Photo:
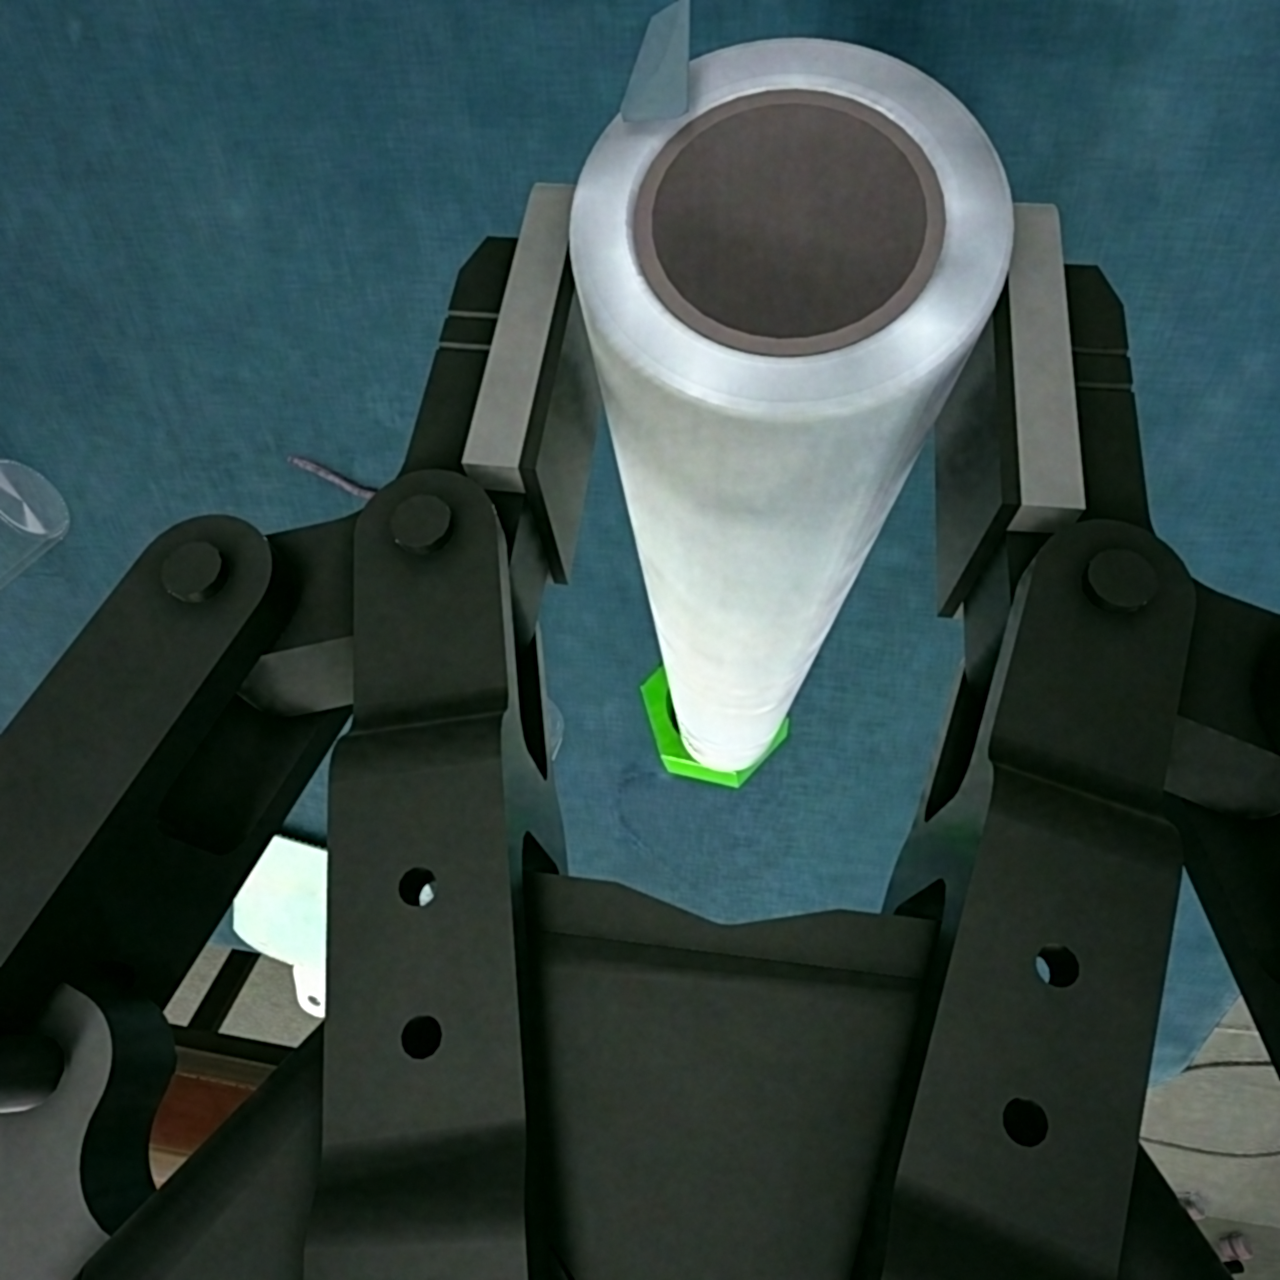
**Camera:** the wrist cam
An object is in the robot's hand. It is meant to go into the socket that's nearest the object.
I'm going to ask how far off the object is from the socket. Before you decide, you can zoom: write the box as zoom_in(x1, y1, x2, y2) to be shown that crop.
zoom_in(560, 600, 860, 900)
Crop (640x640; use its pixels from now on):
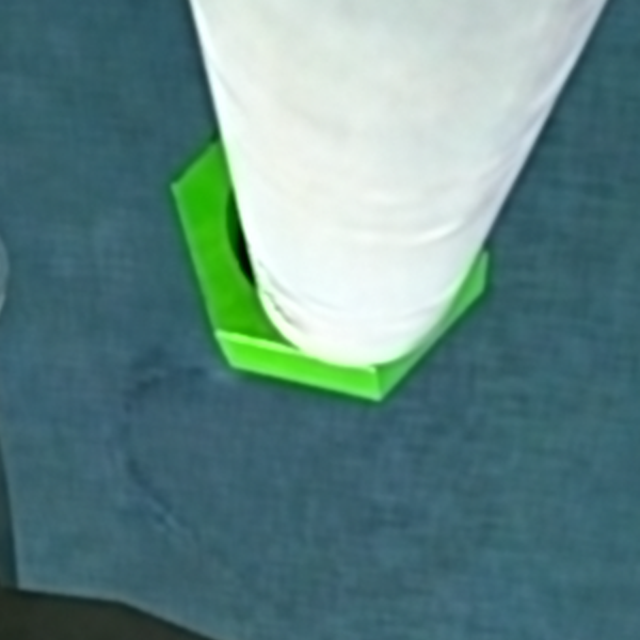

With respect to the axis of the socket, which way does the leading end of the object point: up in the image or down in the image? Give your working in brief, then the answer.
Leading end at (356, 265)
50 mm back along its center line: (361, 221)
If it were straight, that would be at (346, 197)
The difference has a component of 24.4 px down in the image
At about 5.75 px/mm, that's 24.4 / 5.75 = 4.2 mm
Its rear end leans asin(4.2 / 50) = 5° that way, so its leading end points up in the image
Final answer: up

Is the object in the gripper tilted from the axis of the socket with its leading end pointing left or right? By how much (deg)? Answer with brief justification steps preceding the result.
Leading end at (356, 265)
50 mm back along its center line: (361, 221)
If it were straight, that would be at (346, 197)
The difference has a component of 14.4 px right
At about 5.96 px/mm, that's 14.4 / 5.96 = 2.4 mm
Its rear end leans asin(2.4 / 50) = 3° that way, so its leading end points left
Final answer: 3° left

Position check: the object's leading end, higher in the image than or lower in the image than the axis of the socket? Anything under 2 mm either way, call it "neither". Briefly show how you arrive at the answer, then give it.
Leading end at (356, 265), socket at (327, 216)
Gap along the axis ≈ 3.8 mm
Pushed straight in, it lands at (356, 269)
Its miss has a component of 53.8 px down in the image
Scale that way ≈ 4.97 px/mm
Offset = 53.8 / 4.97 = 10.8 mm
Final answer: lower

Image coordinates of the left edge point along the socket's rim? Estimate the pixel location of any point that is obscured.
(225, 220)

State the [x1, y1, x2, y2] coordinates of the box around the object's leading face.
[256, 167, 457, 365]

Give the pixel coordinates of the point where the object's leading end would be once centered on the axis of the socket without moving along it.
(326, 212)
